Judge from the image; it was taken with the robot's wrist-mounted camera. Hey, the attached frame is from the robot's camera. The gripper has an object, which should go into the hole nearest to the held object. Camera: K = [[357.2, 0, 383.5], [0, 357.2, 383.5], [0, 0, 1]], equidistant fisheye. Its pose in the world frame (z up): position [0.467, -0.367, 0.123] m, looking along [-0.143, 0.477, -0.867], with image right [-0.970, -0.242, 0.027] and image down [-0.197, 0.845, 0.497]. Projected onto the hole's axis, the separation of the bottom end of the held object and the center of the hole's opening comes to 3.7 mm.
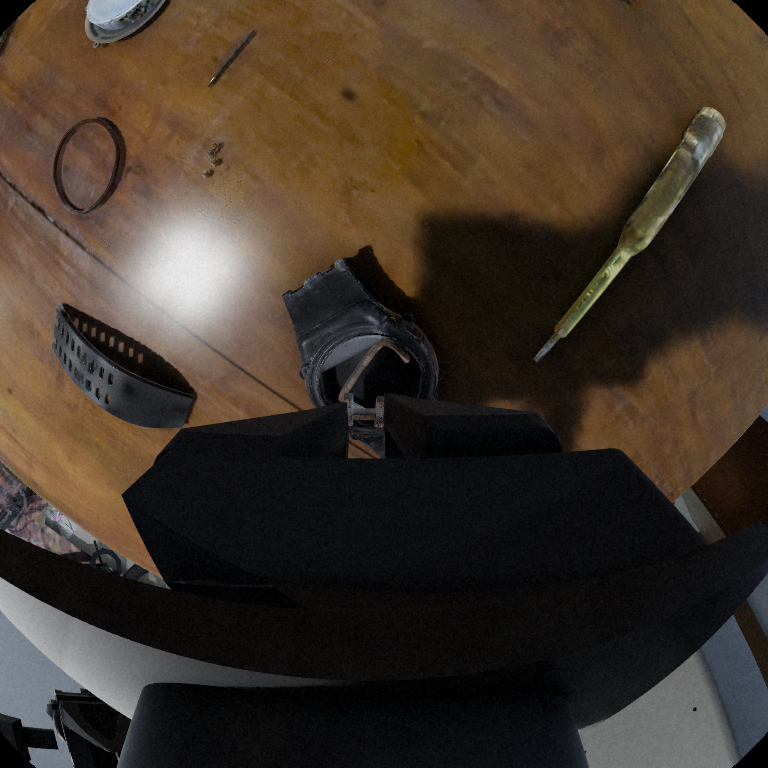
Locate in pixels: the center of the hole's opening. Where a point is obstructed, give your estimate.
(371, 385)

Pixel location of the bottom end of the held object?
(364, 408)

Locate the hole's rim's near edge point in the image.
(372, 337)

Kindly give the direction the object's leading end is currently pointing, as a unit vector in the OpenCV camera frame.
[-0.03, -0.60, 0.80]

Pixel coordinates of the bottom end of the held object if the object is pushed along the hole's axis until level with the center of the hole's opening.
(364, 402)

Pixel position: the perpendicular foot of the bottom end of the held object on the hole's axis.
(371, 391)

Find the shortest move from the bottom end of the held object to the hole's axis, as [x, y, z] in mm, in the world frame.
[-0.8, -7.1, 0.0]

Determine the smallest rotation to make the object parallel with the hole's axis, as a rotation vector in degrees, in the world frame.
[7, 2, 0]

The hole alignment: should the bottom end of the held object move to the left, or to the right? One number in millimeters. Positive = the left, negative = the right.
-2.2

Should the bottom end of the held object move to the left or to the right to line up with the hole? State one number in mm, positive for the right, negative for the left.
2.2

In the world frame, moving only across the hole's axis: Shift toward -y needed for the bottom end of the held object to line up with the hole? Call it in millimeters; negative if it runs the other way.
7.1

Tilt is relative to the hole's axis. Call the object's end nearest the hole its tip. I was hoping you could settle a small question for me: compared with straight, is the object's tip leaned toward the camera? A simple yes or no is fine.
Yes

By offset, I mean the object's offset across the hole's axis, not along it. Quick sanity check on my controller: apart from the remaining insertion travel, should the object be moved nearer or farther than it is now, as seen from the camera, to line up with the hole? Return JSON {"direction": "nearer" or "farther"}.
{"direction": "nearer"}

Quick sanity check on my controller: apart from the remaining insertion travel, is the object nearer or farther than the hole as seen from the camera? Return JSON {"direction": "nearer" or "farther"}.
{"direction": "farther"}

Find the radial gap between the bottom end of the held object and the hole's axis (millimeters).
7.1
